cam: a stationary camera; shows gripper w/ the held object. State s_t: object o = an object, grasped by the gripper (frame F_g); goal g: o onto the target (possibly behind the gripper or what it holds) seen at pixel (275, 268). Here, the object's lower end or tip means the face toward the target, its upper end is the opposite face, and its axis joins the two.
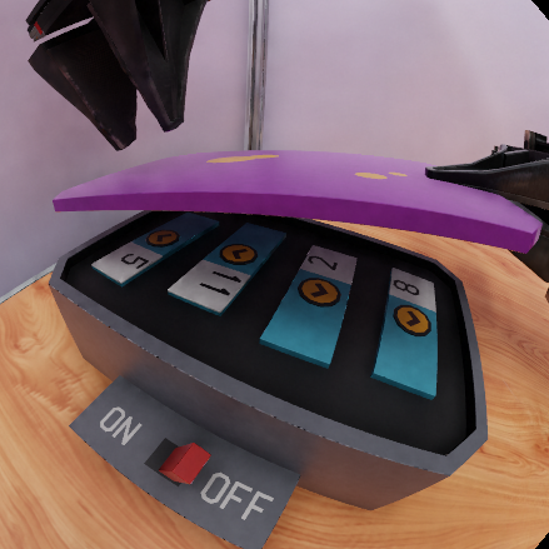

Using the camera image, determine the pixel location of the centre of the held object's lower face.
[281, 173]
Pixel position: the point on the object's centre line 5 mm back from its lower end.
[281, 163]
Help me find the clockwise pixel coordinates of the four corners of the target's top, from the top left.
[33, 272], [186, 189], [458, 267], [488, 484]
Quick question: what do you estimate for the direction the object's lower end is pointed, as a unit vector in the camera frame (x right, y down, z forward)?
[0.07, 0.86, 0.50]
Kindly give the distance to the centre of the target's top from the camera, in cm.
12.7 cm
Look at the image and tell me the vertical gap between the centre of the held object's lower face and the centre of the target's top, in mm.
36 mm
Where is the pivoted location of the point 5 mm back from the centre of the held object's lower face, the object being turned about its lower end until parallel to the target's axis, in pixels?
[282, 163]
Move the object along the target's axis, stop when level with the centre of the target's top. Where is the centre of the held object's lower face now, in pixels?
[274, 239]
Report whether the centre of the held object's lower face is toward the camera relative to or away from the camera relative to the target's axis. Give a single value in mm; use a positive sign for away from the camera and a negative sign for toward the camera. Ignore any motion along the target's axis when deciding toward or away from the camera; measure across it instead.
27
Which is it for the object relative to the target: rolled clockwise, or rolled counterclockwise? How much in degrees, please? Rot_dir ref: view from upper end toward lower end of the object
counterclockwise, 7°
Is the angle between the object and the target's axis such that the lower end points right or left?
right
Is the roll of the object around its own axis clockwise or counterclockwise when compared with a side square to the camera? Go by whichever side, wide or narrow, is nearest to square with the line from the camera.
clockwise
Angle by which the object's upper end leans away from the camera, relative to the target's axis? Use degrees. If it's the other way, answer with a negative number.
5
